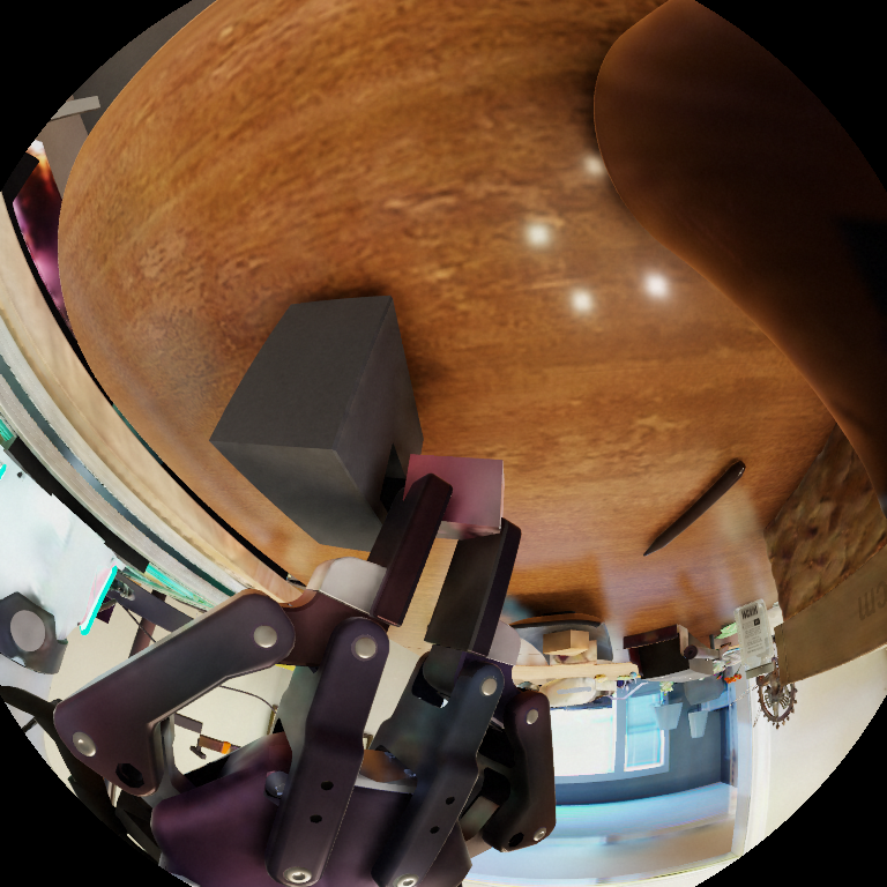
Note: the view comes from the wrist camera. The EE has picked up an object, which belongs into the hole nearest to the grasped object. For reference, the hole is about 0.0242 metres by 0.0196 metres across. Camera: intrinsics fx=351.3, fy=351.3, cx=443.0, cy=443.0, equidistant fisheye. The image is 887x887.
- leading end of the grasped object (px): [413, 498]
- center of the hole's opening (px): [394, 487]
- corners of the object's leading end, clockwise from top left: [410, 454], [424, 484], [416, 536], [400, 515]
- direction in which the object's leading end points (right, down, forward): [-0.99, -0.04, 0.16]
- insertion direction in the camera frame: [-0.99, -0.05, 0.14]
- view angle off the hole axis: 75°
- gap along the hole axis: 8.3 mm
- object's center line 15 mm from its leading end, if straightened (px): [463, 502]
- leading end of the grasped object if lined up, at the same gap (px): [419, 489]
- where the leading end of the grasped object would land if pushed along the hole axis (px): [387, 495]
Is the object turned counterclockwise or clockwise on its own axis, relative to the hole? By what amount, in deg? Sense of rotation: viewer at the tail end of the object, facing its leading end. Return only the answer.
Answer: counterclockwise, 6°
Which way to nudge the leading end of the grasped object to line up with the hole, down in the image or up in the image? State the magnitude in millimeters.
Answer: up, 2.8 mm
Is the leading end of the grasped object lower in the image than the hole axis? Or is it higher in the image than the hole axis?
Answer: lower
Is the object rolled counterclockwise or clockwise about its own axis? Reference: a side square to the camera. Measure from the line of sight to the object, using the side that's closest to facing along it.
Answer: clockwise
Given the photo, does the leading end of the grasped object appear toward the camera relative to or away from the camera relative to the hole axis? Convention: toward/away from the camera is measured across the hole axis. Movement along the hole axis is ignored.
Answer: toward
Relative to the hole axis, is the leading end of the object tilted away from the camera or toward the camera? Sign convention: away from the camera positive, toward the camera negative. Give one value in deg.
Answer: 1
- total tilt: 1°
